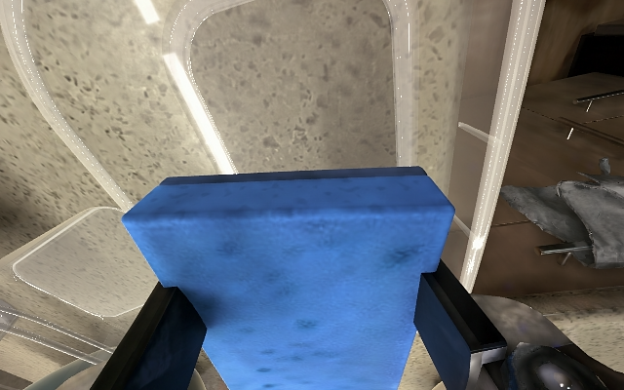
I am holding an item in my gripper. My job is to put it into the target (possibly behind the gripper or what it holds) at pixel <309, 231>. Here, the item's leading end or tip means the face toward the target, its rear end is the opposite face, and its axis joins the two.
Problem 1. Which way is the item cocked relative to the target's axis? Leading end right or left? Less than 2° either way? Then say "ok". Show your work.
Leading end at [305, 292]
20 mm back along its center line: [301, 345]
If it were straight, that would be at [301, 347]
The difference has a component of 0.5 px left
At about 3.01 px/mm, that's 0.5 / 3.01 = 0.2 mm
Its rear end leans asin(0.2 / 20) = 1° that way, so its leading end points right
So: ok
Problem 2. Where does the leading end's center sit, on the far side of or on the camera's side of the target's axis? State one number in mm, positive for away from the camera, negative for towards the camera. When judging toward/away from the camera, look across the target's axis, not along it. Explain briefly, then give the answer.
Leading end at [305, 292], target at [309, 231]
Gap along the axis ≈ 9.4 mm
Pushed straight in, it lands at [306, 272]
Its miss has a component of 41.3 px away from the camera
Scale that way ≈ 1.66 px/mm
Offset = 41.3 / 1.66 = 24.9 mm
So: 24.9
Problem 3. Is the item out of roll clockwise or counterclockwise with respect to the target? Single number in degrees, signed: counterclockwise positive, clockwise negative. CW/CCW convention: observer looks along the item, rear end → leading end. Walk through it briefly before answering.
Across its leading end, its midline runs from [218, 293] to [396, 291]
Matched to the target, that would run from [223, 301] to [397, 281]
So it's rolled about 10° clockwise
So: -10
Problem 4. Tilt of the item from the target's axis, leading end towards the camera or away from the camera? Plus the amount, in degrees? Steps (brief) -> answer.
Leading end at [305, 292]
20 mm back along its center line: [301, 345]
If it were straight, that would be at [301, 347]
The difference has a component of 1.2 px towards the camera
At about 1.34 px/mm, that's 1.2 / 1.34 = 0.9 mm
Its rear end leans asin(0.9 / 20) = 3° that way, so its leading end points away from the camera
So: Away, 3°
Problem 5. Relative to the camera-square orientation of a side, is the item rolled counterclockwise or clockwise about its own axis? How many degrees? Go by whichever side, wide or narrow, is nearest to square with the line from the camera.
Counterclockwise, 7°
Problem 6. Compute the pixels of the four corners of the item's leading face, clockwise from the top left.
[164, 174], [422, 163], [382, 357], [246, 356]
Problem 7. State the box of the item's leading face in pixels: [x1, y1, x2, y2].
[164, 163, 422, 357]
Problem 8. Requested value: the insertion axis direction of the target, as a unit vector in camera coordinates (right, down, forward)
[0.03, -0.58, 0.82]
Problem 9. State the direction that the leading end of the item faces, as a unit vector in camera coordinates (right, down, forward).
[0.04, -0.54, 0.84]
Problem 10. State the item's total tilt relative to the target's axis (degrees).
3°
